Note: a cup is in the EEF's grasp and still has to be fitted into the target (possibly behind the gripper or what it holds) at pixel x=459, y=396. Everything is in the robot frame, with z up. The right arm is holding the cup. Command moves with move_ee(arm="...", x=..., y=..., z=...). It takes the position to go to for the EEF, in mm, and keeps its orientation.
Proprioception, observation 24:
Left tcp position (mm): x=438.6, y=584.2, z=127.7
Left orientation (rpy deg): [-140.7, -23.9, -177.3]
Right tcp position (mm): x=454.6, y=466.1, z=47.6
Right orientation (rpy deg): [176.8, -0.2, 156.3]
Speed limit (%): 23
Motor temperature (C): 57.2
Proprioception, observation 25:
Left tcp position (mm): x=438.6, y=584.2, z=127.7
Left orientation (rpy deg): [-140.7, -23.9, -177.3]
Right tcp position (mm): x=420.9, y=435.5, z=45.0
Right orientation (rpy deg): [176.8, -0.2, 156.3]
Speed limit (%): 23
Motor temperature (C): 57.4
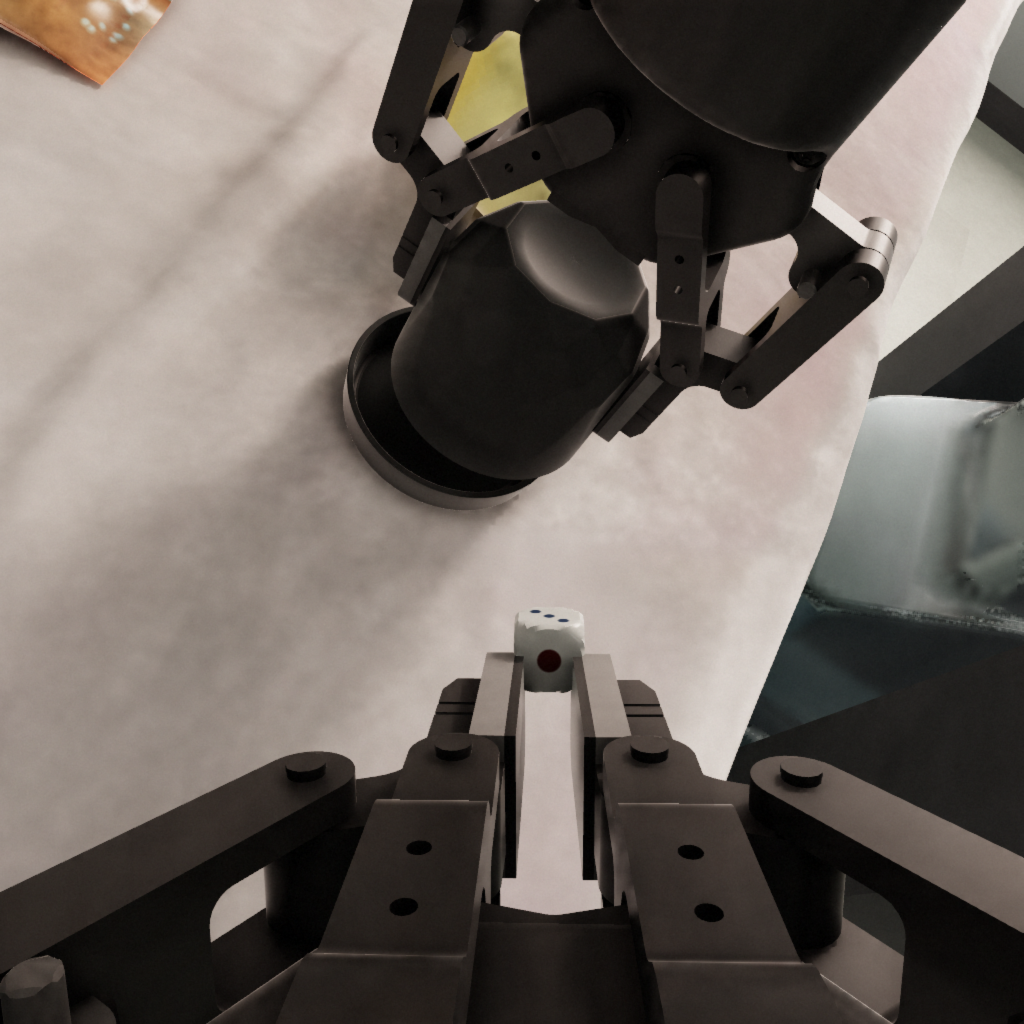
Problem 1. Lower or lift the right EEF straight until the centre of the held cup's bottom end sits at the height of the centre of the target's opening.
move_ee(arm="right", x=420.9, y=435.5, z=34.9)
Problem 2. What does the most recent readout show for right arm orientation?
[176.8, -0.2, 156.3]
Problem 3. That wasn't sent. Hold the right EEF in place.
move_ee(arm="right", x=420.9, y=435.5, z=45.0)
